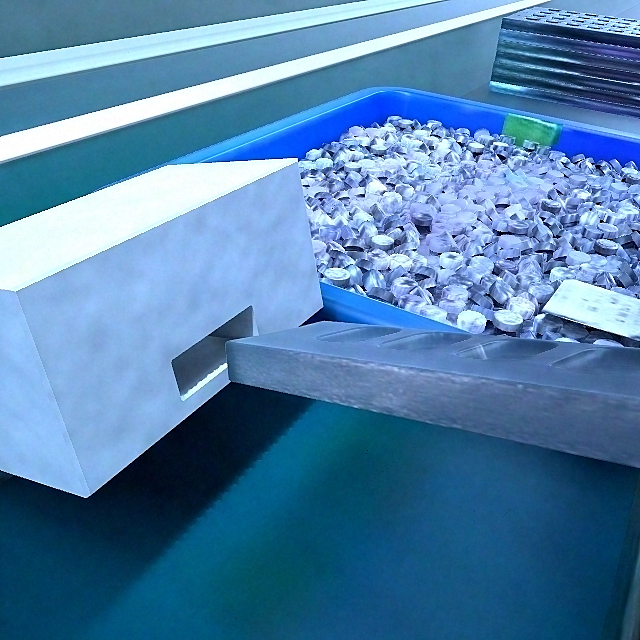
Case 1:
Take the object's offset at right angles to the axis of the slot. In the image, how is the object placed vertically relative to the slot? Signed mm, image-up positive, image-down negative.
+2 mm
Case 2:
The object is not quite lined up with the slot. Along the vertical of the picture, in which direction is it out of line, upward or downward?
Upward
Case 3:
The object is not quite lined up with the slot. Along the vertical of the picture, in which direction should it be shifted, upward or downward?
Downward
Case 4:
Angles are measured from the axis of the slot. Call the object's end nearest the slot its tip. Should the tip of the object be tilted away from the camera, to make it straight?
No
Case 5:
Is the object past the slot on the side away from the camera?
No
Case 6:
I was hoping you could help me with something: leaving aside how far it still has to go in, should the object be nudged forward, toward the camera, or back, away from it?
back
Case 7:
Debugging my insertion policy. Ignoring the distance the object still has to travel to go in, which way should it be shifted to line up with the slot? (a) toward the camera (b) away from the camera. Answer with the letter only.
b
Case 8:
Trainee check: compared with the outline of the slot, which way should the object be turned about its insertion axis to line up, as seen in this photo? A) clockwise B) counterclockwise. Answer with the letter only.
B
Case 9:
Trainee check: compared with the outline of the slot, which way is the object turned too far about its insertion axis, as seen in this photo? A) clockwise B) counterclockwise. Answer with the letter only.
A
